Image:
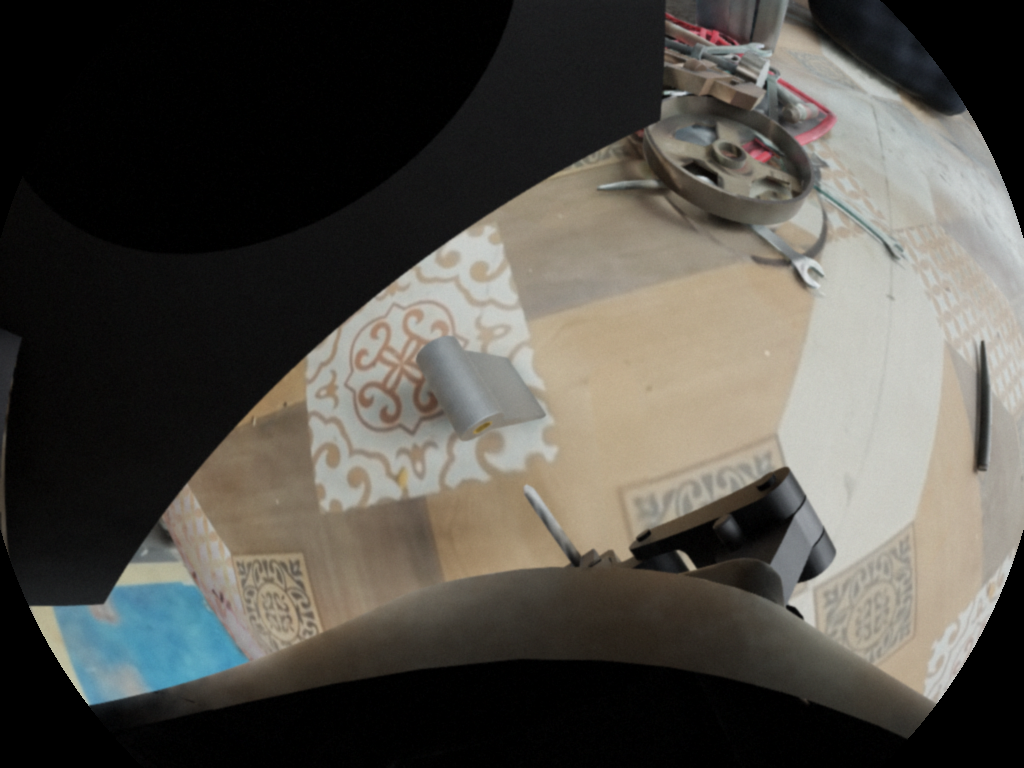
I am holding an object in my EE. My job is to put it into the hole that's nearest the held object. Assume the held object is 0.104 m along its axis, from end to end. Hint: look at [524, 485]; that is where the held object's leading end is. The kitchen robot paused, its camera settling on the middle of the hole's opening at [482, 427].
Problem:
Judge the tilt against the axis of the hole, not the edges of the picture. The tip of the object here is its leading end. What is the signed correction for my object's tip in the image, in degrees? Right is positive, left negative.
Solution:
2°
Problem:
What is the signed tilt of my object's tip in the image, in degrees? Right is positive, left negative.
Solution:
-2°
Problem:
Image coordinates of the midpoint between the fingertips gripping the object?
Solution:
[589, 581]
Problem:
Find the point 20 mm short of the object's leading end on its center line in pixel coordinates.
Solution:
[550, 522]
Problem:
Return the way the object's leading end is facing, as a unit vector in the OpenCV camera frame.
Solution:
[-0.55, -0.79, 0.26]
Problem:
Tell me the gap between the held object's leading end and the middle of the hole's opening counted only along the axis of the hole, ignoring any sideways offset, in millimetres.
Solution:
32.7
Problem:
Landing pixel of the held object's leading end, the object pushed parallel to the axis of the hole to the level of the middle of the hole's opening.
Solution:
[486, 424]
